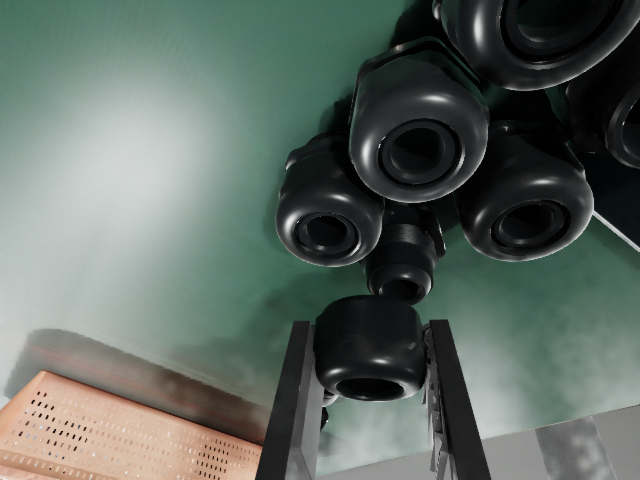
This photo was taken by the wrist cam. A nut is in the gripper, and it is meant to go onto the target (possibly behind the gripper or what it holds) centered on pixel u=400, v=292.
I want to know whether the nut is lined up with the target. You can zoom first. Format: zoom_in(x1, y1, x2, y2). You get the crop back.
zoom_in(260, 250, 470, 460)
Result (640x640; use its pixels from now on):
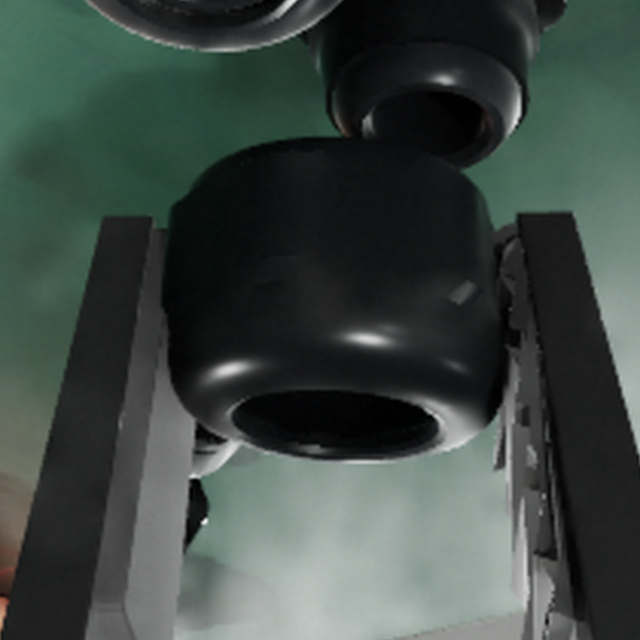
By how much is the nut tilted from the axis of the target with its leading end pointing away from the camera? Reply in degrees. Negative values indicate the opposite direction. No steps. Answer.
-6
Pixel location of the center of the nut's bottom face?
(333, 212)
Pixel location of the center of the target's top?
(427, 130)
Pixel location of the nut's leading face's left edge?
(185, 211)
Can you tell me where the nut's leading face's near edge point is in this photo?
(326, 134)
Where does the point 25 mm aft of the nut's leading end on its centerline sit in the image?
(334, 414)
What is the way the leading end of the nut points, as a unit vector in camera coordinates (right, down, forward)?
[0.08, -0.77, 0.63]
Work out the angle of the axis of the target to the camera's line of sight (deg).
53°
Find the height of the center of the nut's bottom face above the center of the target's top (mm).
13.1 mm
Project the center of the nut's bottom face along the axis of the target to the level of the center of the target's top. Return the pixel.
(334, 129)
